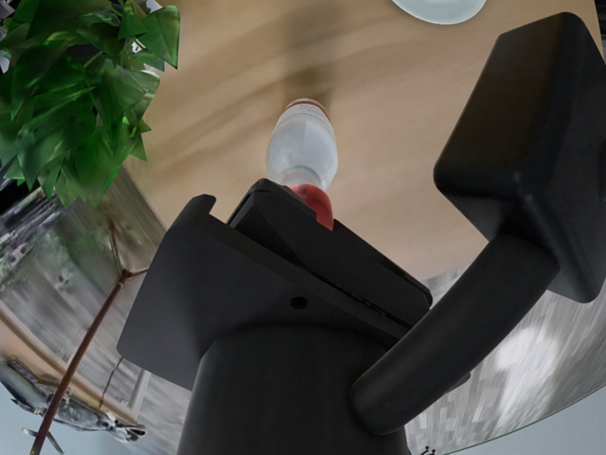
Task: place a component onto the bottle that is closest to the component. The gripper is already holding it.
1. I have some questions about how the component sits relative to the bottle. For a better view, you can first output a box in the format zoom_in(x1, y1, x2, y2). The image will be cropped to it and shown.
zoom_in(240, 150, 340, 250)
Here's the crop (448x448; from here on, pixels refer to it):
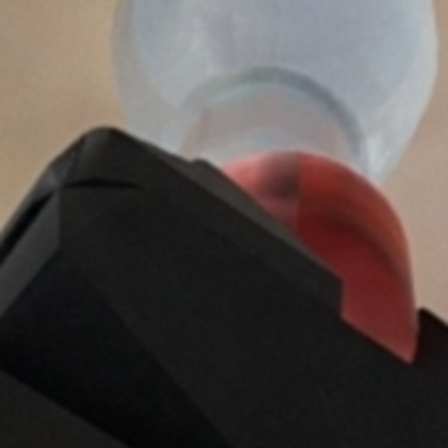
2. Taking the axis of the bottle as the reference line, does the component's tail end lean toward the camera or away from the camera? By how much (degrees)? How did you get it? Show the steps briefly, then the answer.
If it were straight, the component would be seen about 30° from end-on
It's seen about 29° from end-on
Its tail end leans 30 - 29 = 1° toward the camera, so its leading end points away from the camera
So: 1° toward
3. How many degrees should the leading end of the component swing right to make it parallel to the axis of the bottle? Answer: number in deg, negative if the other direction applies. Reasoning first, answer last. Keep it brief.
Leading end at x=283, y=270
10 mm back along its center line: x=282, y=311
If it were straight, that would be at x=282, y=311
The difference has a component of 0.3 px right
At about 8.41 px/mm, that's 0.3 / 8.41 = 0.0 mm
Its tail end leans asin(0.0 / 10) = 0° that way
So: 0
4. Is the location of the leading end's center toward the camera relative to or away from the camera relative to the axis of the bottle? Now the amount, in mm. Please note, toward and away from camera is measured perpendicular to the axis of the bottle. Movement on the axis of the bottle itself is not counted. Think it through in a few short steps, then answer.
Leading end at x=283, y=270, bottle at x=258, y=211
Gap along the axis ≈ 22.8 mm
Pushed straight on, it lands at x=287, y=189
Its miss has a component of 23.4 px toward the camera
Scale that way ≈ 6.36 px/mm
Offset = 23.4 / 6.36 = 3.7 mm
So: 3.7 mm toward
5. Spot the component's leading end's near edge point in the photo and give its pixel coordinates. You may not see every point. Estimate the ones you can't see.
x=291, y=151
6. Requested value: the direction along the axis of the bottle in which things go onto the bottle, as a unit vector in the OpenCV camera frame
[0.02, -0.54, 0.84]
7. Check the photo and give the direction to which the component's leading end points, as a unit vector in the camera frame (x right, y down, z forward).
[0.02, -0.54, 0.84]
